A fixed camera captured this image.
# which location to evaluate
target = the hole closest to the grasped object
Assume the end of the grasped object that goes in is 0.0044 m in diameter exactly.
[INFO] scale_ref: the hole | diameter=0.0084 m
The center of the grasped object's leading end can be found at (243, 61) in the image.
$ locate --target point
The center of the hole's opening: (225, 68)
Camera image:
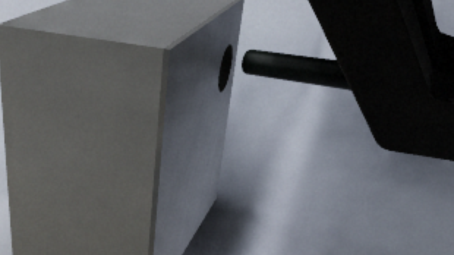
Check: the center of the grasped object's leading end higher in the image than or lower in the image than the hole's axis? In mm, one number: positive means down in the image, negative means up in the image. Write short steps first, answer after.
Leading end at (243, 61), hole at (225, 68)
Gap along the axis ≈ 2.5 mm
Pushed straight in, it lands at (229, 58)
Its miss has a component of 10.0 px up in the image
Scale that way ≈ 5.77 px/mm
Offset = 10.0 / 5.77 = 1.7 mm
Answer: -1.7
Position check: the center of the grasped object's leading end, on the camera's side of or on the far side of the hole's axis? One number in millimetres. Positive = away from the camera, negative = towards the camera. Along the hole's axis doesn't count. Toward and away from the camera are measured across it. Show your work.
Leading end at (243, 61), hole at (225, 68)
Gap along the axis ≈ 2.5 mm
Pushed straight in, it lands at (229, 58)
Its miss has a component of 2.0 px away from the camera
Scale that way ≈ 1.22 px/mm
Offset = 2.0 / 1.22 = 1.6 mm
Answer: 1.6
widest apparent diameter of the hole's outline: 49 px
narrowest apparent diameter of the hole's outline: 10 px
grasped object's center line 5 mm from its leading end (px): (272, 65)
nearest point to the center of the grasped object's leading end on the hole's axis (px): (239, 70)
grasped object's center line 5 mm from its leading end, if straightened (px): (272, 65)
